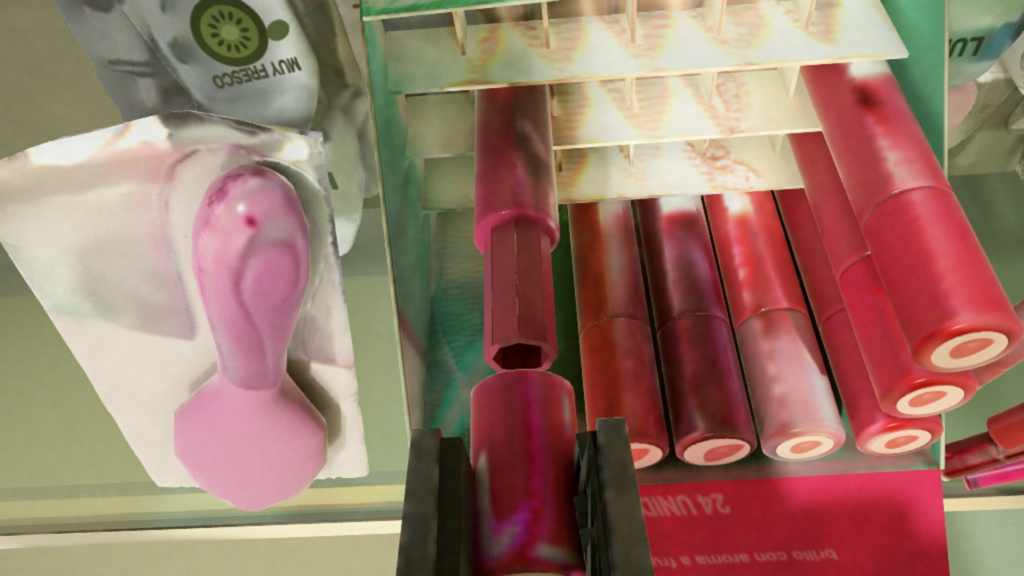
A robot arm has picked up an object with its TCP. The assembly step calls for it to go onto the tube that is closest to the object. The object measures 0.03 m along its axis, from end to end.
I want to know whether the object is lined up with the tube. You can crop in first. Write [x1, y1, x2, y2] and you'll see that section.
[280, 156, 700, 576]
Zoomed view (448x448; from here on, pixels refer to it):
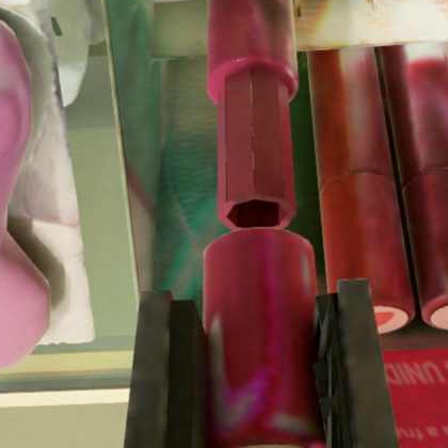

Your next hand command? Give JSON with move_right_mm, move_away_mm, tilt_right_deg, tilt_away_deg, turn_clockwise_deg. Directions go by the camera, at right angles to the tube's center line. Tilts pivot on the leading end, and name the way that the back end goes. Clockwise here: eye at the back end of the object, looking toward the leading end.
{"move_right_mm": -0.1, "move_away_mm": 3.4, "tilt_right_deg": 0, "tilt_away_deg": 0, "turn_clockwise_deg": 0}
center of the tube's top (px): (256, 215)
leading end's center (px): (258, 252)
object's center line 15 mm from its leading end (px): (262, 346)
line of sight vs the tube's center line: 60°

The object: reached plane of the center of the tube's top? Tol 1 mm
no
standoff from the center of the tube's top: 0.0087 m
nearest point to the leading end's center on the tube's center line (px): (258, 263)
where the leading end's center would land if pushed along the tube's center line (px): (256, 204)
